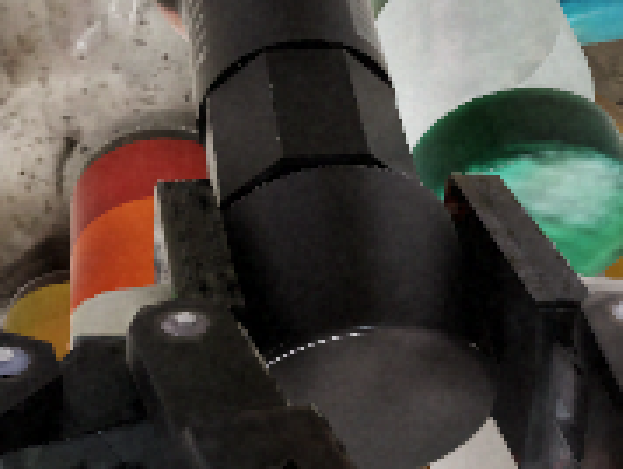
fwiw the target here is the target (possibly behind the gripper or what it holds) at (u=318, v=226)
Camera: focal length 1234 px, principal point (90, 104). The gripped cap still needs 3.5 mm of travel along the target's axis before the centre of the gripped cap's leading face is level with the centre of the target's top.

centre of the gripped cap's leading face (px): (325, 253)
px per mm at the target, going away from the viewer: 5.0
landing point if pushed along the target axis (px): (321, 234)
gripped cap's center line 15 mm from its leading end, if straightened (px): (343, 343)

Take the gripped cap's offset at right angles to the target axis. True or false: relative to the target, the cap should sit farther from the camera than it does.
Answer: False

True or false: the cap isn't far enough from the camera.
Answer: False
